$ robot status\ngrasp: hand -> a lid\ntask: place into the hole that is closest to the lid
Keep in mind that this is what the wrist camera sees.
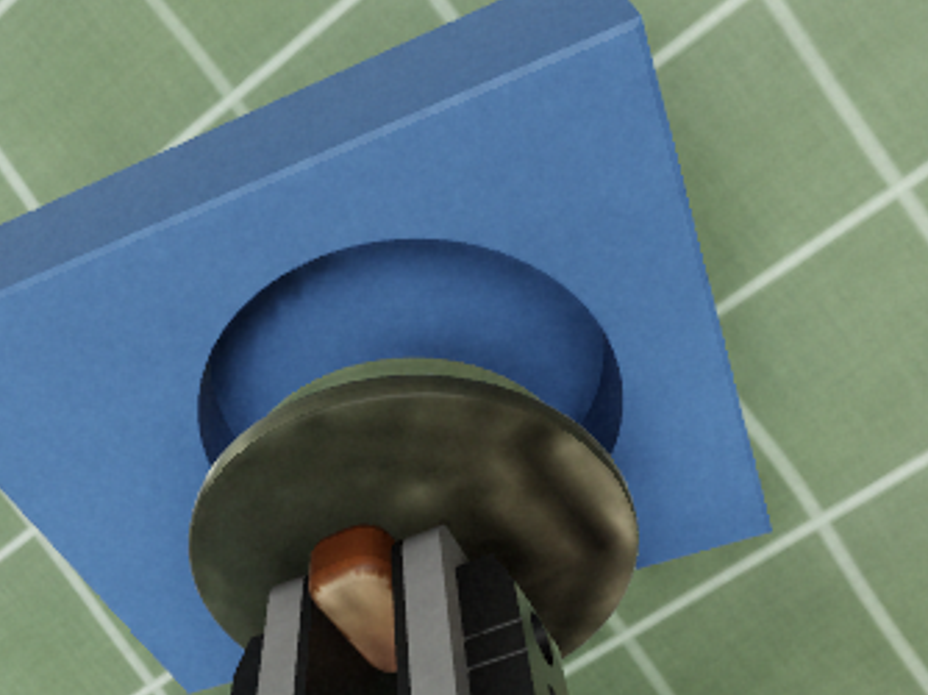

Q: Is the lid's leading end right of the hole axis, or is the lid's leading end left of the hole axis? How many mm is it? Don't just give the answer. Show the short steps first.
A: Leading end at (408, 495), hole at (409, 427)
Gap along the axis ≈ 10.3 mm
Pushed straight in, it lands at (405, 448)
Its miss has a component of 4.4 px left
Scale that way ≈ 6.63 px/mm
Offset = 4.4 / 6.63 = 0.7 mm
So: 0.7 mm left

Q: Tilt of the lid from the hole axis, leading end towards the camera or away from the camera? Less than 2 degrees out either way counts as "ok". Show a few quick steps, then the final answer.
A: Leading end at (408, 495)
10 mm back along its center line: (410, 546)
If it were straight, that would be at (411, 546)
The difference has a component of 0.1 px away from the camera
At about 5.15 px/mm, that's 0.1 / 5.15 = 0.0 mm
Its back end leans asin(0.0 / 10) = 0° that way
So: ok

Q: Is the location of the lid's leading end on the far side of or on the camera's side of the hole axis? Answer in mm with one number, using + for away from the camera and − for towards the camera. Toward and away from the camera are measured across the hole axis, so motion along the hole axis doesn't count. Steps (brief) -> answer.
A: Leading end at (408, 495), hole at (409, 427)
Gap along the axis ≈ 10.3 mm
Pushed straight in, it lands at (405, 448)
Its miss has a component of 20.8 px away from the camera
Scale that way ≈ 5.07 px/mm
Offset = 20.8 / 5.07 = 4.1 mm
So: 4.1

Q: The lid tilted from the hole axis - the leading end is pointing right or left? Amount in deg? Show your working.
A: Leading end at (408, 495)
10 mm back along its center line: (410, 546)
If it were straight, that would be at (411, 546)
The difference has a component of 0.6 px left
At about 7.39 px/mm, that's 0.6 / 7.39 = 0.1 mm
Its back end leans asin(0.1 / 10) = 1° that way, so its leading end points right
So: 1 degree right
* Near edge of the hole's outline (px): (398, 239)
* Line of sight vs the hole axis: 39 degrees
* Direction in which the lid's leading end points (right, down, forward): [0.02, -0.61, 0.79]
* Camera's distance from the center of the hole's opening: 14.2 cm
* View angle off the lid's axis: 44 degrees
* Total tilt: 0 degrees
